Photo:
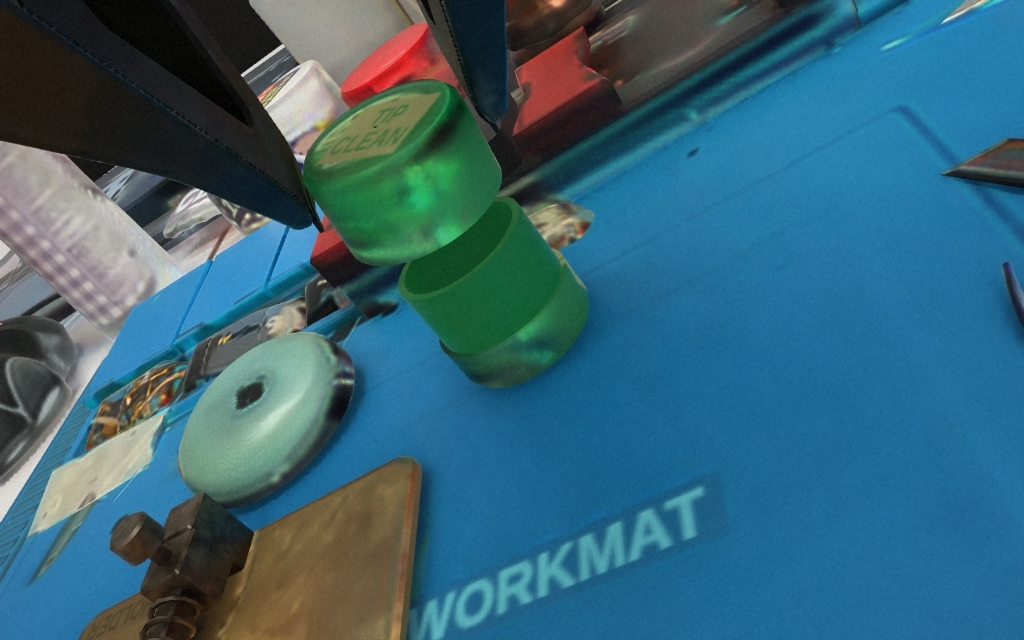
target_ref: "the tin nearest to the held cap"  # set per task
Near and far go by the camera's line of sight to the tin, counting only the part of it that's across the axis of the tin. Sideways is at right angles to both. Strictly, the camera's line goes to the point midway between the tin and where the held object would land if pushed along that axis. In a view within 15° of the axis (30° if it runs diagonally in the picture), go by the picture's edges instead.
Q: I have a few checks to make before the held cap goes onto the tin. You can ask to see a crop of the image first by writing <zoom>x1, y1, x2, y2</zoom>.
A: <zoom>250, 90, 550, 390</zoom>
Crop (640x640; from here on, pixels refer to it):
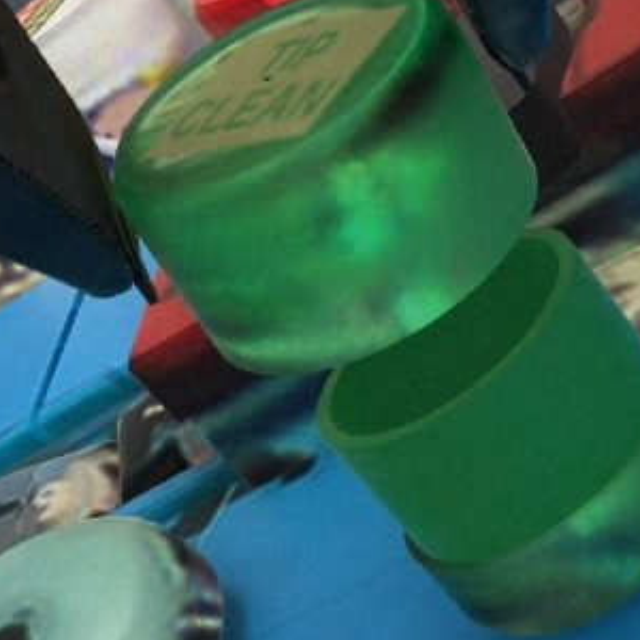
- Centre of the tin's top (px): (441, 334)
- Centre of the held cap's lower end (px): (371, 248)
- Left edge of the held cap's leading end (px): (217, 349)
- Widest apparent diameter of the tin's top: 318 px
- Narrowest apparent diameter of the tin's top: 124 px
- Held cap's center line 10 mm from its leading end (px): (311, 151)
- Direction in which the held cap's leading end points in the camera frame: [0.41, 0.69, 0.60]
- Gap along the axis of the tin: 8.8 mm
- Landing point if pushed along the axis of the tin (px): (435, 326)

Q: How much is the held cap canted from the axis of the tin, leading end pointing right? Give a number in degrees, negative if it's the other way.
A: -6.7

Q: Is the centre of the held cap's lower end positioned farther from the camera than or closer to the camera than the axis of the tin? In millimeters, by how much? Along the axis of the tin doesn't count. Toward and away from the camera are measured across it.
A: 2.1 mm farther

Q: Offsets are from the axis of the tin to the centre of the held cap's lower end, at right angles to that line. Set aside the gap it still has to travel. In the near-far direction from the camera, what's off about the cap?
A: It's too far from the camera.

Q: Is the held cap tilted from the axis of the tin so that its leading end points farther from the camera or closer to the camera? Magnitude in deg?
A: 8.5 degrees farther

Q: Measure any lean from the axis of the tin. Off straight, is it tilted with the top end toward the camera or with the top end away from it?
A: Top toward
